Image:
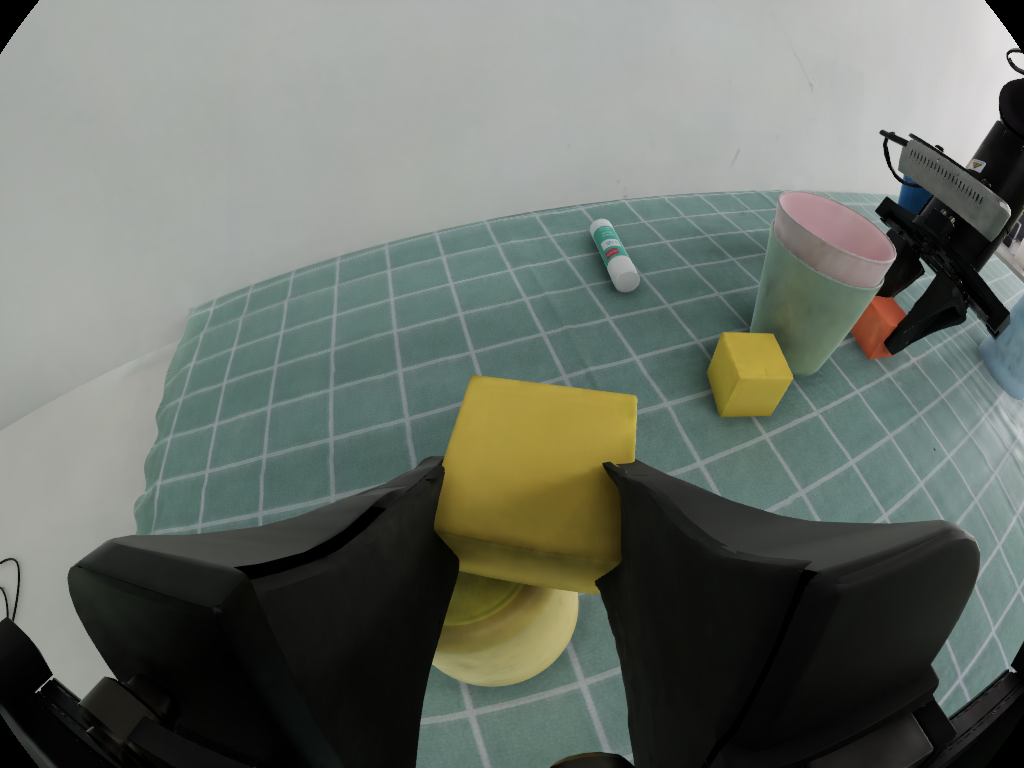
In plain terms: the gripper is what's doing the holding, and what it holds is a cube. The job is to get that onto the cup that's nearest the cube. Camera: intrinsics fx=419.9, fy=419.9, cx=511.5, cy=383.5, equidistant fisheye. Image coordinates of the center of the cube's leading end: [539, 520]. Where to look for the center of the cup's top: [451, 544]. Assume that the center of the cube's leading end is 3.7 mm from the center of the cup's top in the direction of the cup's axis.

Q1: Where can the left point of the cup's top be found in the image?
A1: [356, 569]
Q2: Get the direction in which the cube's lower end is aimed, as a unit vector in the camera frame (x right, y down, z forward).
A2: [0.06, 0.61, 0.79]
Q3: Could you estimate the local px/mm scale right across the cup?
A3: 3.8
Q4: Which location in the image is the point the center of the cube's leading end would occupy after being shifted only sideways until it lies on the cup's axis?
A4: [449, 539]
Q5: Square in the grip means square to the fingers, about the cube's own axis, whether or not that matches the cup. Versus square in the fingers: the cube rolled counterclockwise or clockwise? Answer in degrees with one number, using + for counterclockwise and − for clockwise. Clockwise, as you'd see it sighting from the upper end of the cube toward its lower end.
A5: -11
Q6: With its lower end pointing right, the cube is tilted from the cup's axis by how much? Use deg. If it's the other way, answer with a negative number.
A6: 0
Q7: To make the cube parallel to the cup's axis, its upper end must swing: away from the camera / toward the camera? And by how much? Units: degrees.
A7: away, 3 deg
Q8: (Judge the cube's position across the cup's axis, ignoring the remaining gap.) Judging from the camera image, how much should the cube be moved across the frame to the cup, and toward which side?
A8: 23.3 mm toward the left
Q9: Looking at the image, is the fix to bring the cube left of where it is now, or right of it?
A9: The fix is to bring it left.
